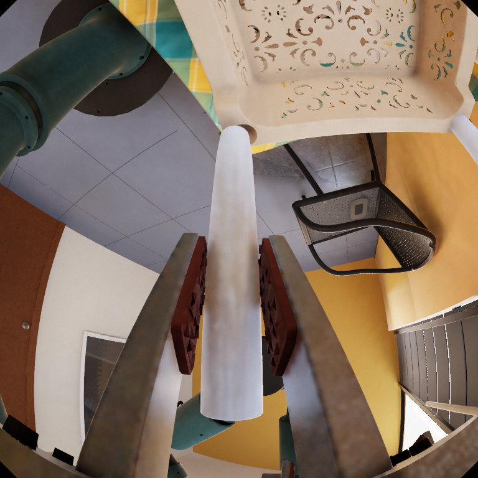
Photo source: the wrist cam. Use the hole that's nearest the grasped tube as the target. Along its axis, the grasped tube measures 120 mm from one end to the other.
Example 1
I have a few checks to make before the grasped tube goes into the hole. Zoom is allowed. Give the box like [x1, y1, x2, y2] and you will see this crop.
[130, 70, 300, 240]
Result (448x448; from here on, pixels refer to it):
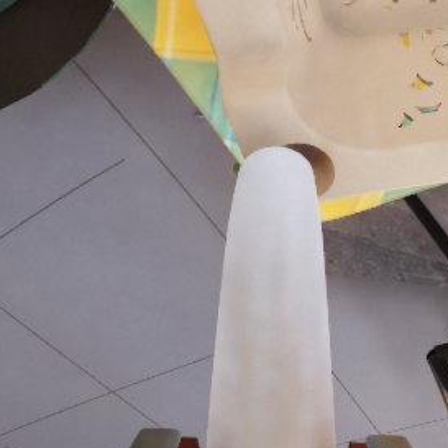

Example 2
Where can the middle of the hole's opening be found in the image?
[297, 173]

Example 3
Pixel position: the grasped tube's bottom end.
[275, 176]

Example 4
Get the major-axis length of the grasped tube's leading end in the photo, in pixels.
76 px

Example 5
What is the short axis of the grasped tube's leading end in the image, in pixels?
60 px

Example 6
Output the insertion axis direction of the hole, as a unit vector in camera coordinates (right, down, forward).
[0.00, -0.88, 0.48]

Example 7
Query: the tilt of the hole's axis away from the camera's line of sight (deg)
35 degrees

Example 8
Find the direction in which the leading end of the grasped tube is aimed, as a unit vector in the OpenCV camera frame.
[0.00, -0.87, 0.50]

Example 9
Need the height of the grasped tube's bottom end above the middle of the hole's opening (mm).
8.0 mm

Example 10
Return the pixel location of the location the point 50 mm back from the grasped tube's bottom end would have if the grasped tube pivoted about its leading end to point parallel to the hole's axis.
[272, 375]

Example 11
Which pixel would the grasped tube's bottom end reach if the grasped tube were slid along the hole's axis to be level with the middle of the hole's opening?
[276, 155]

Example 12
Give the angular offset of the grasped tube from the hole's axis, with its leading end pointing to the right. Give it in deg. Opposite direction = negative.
0

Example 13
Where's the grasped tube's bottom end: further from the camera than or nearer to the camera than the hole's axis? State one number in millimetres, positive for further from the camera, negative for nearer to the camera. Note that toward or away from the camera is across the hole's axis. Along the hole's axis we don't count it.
-4.9

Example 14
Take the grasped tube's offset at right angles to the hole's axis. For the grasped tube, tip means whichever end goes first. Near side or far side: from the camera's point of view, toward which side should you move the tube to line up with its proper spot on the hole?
Far side

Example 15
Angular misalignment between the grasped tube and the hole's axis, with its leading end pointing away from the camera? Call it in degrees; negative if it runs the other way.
1

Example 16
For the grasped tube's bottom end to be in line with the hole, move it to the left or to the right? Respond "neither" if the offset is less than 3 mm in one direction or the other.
Right

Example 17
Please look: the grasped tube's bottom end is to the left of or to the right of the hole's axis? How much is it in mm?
Left, 4.5 mm
